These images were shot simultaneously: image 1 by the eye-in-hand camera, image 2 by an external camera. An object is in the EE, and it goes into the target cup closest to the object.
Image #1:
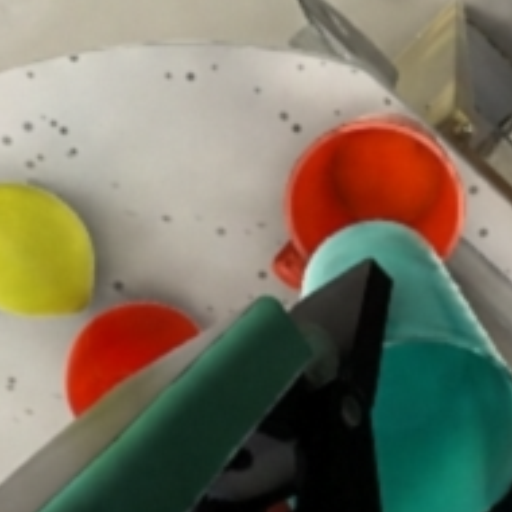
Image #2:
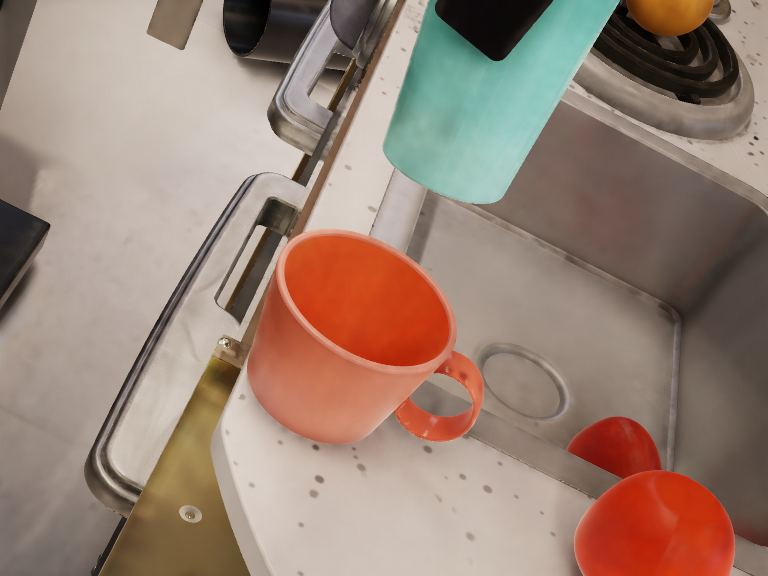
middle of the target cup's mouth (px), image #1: x=374, y=209
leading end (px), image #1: x=372, y=282
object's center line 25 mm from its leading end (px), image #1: x=384, y=333
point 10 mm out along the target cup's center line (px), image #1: x=371, y=220
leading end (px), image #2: x=442, y=171
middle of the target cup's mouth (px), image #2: x=369, y=296
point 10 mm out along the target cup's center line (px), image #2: x=383, y=273
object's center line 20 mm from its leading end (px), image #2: x=469, y=108
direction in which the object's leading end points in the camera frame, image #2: [-0.37, 0.83, 0.42]
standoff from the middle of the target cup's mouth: 46.4 mm
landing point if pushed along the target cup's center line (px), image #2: x=373, y=285
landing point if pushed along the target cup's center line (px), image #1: x=387, y=220
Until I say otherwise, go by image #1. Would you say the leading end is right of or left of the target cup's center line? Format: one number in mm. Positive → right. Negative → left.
5.0
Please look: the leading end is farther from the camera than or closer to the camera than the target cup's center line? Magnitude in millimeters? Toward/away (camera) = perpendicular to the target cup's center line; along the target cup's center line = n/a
2.7 mm farther
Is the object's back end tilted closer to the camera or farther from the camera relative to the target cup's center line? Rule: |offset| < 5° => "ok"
ok
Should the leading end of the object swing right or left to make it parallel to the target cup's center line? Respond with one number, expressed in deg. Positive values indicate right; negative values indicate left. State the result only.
13
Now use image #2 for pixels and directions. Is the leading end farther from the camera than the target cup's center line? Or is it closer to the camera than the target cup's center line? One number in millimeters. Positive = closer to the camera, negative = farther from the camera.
-5.7
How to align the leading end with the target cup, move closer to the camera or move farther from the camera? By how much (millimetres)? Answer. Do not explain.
5.7 mm closer
